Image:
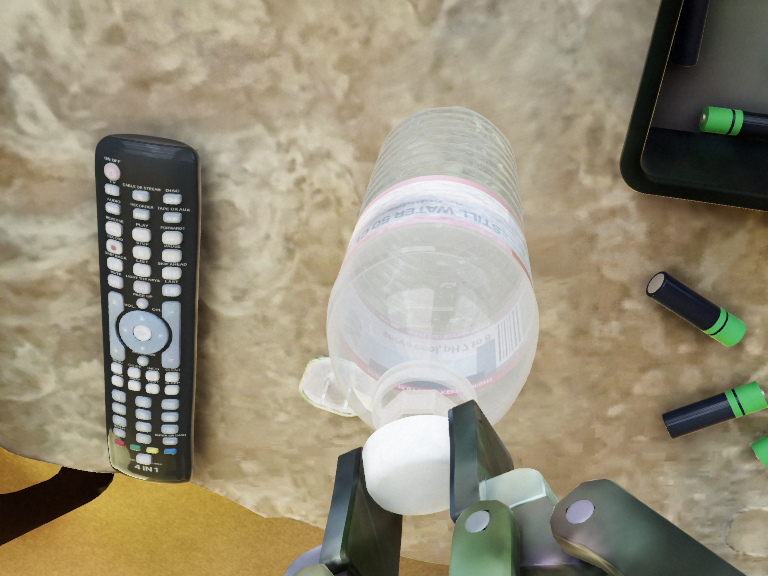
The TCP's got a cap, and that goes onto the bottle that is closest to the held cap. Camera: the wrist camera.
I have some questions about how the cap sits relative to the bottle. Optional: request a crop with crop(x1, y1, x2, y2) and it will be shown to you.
crop(340, 350, 490, 500)
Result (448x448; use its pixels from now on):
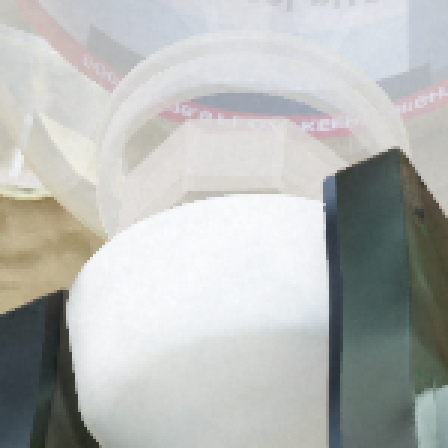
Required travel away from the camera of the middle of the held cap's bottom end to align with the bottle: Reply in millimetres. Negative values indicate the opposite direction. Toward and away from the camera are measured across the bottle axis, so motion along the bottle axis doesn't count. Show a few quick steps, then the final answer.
Leading end at (231, 295), bottle at (240, 271)
Gap along the axis ≈ 5.4 mm
Pushed straight on, it lands at (235, 251)
Its miss has a component of 19.9 px closer to the camera
Scale that way ≈ 9.32 px/mm
Offset = 19.9 / 9.32 = 2.1 mm
=> 2.1
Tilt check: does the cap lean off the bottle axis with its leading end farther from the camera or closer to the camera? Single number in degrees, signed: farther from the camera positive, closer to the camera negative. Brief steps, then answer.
Leading end at (231, 295)
10 mm back along its center line: (249, 402)
If it were straight, that would be at (223, 382)
The difference has a component of 21.7 px farther from the camera
At about 9.64 px/mm, that's 21.7 / 9.64 = 2.3 mm
Its back end leans asin(2.3 / 10) = 13° that way, so its leading end points closer to the camera
=> -13
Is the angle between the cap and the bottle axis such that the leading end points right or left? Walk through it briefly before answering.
Leading end at (231, 295)
10 mm back along its center line: (249, 402)
If it were straight, that would be at (223, 382)
The difference has a component of 28.2 px right
At about 12.97 px/mm, that's 28.2 / 12.97 = 2.2 mm
Its back end leans asin(2.2 / 10) = 13° that way, so its leading end points left
=> left
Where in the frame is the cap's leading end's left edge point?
(65, 307)
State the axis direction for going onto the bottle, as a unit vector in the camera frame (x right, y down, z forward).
[0.10, -0.49, 0.86]
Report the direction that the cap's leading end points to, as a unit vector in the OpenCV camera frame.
[-0.11, -0.68, 0.72]
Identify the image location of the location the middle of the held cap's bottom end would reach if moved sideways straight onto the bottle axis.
(236, 316)
